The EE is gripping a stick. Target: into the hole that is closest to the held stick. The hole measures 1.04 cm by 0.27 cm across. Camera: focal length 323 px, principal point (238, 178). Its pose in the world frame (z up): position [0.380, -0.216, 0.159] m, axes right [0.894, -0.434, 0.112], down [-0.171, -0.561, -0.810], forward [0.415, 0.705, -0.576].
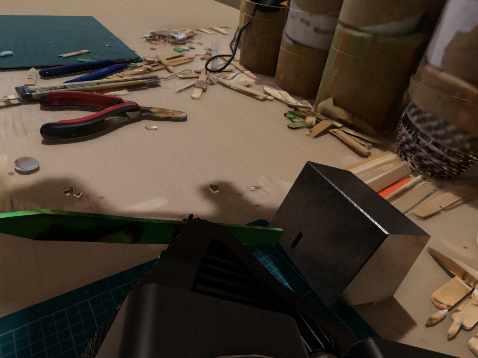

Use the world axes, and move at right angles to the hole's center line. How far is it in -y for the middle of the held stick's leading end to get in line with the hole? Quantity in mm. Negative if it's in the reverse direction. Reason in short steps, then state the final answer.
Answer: Move down in the image ≈ 1.6 mm, along [-0.27, -0.67, -0.70]
Move away from the camera ≈ 4.3 mm, along [-0.24, 0.75, -0.62]
y: 1.6 × -0.67 + 4.3 × 0.75 = 2.2 mm
So: -2.2
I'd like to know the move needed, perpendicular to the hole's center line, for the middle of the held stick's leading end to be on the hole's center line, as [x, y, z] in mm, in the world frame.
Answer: [-1.5, 2.2, -3.8]
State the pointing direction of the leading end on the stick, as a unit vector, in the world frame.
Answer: [0.91, 0.05, -0.42]
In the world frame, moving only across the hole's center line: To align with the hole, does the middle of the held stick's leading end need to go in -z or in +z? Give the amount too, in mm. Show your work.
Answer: Move down in the image ≈ 1.6 mm, along [-0.27, -0.67, -0.70]
Move away from the camera ≈ 4.3 mm, along [-0.24, 0.75, -0.62]
z: 1.6 × -0.7 + 4.3 × -0.62 = -3.8 mm
So: 3.8 mm -z
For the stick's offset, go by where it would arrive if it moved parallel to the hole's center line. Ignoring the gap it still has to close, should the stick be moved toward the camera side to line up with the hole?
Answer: No
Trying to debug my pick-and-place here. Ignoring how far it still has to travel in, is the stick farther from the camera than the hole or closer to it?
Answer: Closer
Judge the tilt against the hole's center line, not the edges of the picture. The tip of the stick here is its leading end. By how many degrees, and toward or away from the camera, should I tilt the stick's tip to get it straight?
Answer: 5 degrees, toward the camera.
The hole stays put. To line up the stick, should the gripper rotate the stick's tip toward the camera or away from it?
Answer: Rotate the tip 5° toward the camera.
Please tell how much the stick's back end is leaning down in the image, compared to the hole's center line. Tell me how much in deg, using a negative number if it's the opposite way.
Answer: -1
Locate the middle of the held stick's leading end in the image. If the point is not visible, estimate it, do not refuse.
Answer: (279, 237)
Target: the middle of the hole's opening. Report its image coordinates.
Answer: (296, 241)
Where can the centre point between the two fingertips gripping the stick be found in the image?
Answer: (201, 234)
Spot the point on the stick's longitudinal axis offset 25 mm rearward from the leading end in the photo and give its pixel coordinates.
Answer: (239, 235)
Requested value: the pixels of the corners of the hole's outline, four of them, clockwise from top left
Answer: (300, 231), (303, 235), (292, 250), (289, 246)
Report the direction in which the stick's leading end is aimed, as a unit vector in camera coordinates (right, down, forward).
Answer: [0.74, 0.15, 0.65]
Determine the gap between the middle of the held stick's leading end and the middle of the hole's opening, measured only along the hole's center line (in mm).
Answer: 16.5
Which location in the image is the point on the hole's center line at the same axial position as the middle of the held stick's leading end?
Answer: (272, 240)
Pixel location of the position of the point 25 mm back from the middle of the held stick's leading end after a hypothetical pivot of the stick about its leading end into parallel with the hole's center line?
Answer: (236, 235)
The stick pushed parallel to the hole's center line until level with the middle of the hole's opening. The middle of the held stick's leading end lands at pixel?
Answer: (302, 238)
